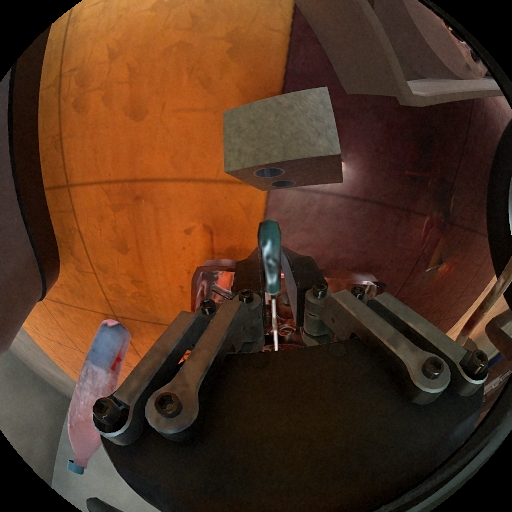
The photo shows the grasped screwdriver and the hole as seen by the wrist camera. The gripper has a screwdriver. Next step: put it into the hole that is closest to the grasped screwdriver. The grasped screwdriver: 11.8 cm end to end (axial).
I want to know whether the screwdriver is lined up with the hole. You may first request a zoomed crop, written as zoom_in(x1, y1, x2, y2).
zoom_in(190, 130, 390, 330)
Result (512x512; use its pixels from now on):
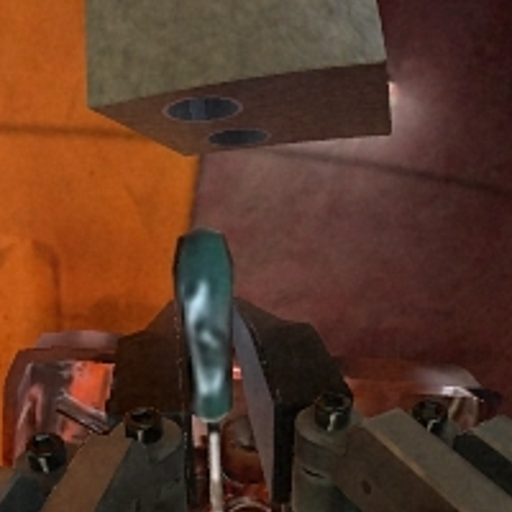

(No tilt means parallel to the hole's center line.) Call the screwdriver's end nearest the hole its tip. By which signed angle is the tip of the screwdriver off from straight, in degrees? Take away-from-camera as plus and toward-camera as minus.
-5°

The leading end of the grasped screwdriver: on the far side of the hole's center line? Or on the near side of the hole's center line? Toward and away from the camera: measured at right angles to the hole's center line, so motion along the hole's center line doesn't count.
Far side

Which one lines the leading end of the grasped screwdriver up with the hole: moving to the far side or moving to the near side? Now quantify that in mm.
Near side, 4 mm

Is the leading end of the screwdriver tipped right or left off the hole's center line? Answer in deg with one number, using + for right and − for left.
-1
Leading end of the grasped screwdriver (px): (200, 224)
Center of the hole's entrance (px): (202, 109)
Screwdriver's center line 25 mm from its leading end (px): (207, 327)
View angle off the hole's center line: 72°
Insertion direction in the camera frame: [-0.05, -1.00, -0.07]
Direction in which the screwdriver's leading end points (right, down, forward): [-0.07, -0.99, -0.15]
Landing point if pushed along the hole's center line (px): (194, 115)
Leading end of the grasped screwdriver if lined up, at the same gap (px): (209, 222)
